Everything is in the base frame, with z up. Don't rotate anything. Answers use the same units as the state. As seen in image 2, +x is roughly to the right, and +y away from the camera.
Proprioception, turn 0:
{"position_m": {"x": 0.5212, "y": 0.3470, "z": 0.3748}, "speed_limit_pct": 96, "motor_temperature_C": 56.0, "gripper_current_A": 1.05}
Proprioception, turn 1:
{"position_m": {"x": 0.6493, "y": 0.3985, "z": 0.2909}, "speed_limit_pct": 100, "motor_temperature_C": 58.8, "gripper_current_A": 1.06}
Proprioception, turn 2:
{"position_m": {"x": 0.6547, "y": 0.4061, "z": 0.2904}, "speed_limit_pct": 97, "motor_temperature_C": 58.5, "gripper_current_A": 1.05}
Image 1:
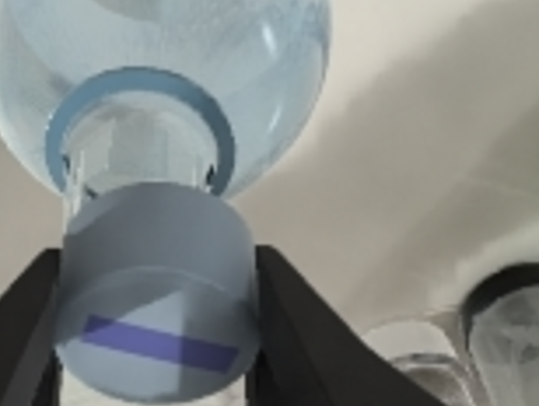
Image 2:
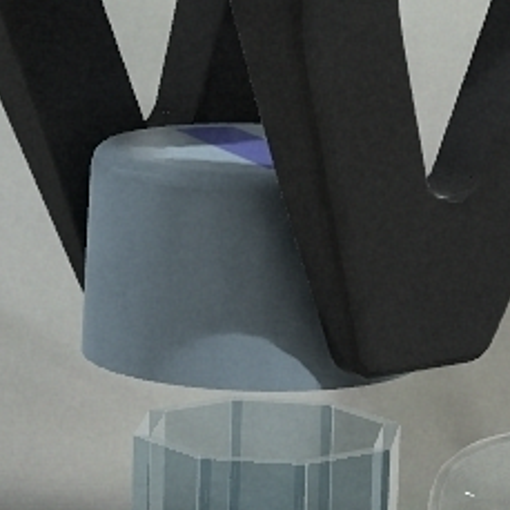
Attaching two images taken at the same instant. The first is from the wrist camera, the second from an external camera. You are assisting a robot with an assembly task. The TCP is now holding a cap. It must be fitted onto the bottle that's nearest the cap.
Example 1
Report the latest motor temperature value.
58.5 C
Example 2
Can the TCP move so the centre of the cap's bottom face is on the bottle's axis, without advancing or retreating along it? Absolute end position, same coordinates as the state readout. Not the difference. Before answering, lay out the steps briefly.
Now at {"x": 0.6547, "y": 0.4061, "z": 0.2904}
Move by {"x": 0.0019, "y": -0.0039, "z": 0.0000}
x: 0.6547 + 0.0019 = 0.6566
y: 0.4061 - 0.0039 = 0.4022
z: 0.2904 + 0.0000 = 0.2904
So: {"x": 0.6566, "y": 0.4022, "z": 0.2904}
